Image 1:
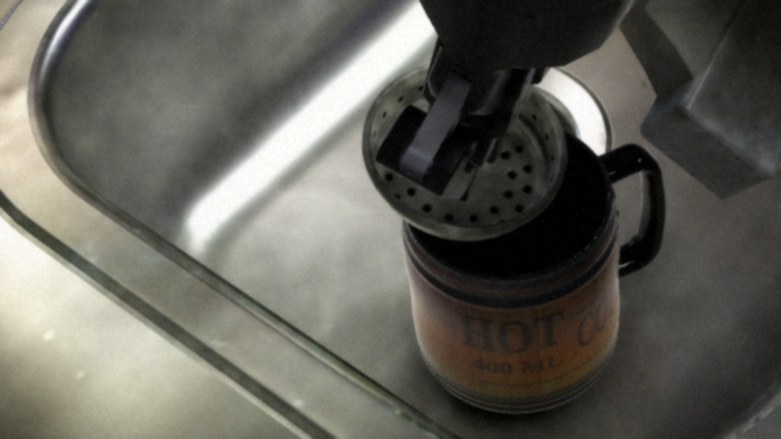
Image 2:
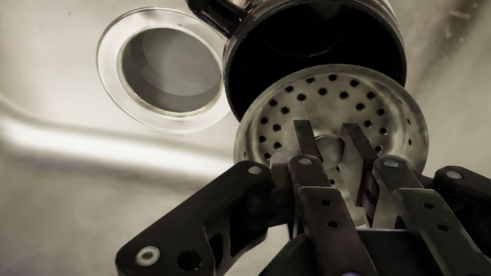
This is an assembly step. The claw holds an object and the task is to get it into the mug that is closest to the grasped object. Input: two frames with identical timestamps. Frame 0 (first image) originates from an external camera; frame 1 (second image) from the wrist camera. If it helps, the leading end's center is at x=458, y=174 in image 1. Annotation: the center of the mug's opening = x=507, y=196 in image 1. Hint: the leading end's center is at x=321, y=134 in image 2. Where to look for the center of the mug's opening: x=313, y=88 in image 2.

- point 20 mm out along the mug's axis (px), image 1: x=505, y=166
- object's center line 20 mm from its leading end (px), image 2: x=327, y=156
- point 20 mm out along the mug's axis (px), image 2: x=317, y=114
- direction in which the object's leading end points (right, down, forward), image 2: [0.05, -0.49, 0.87]
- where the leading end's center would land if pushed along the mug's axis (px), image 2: x=319, y=120
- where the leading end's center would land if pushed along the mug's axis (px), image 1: x=460, y=189
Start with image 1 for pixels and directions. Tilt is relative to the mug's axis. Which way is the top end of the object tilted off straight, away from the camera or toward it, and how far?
Toward the camera, 7 degrees
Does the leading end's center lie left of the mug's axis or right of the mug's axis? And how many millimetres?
left, 19 mm
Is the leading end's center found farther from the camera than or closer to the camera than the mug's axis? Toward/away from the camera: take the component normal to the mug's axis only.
farther
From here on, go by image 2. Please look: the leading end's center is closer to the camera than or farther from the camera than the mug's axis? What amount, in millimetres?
farther, 20 mm
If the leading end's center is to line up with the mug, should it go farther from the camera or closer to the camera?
closer
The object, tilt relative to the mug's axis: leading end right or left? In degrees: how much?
left, 3°
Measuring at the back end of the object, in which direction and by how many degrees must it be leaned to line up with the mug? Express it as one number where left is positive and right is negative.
+3°
